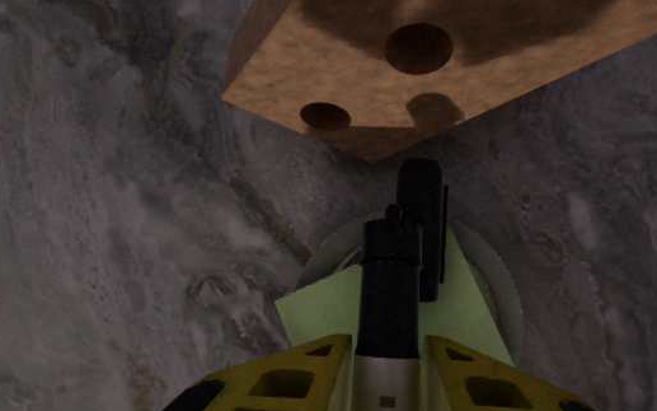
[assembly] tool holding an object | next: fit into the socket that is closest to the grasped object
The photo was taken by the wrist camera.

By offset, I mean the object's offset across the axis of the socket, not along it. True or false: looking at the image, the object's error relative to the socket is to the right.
False

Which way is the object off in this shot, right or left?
It's off to the left.

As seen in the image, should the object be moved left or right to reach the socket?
Right

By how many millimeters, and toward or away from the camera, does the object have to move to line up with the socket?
7.4 mm toward the camera.
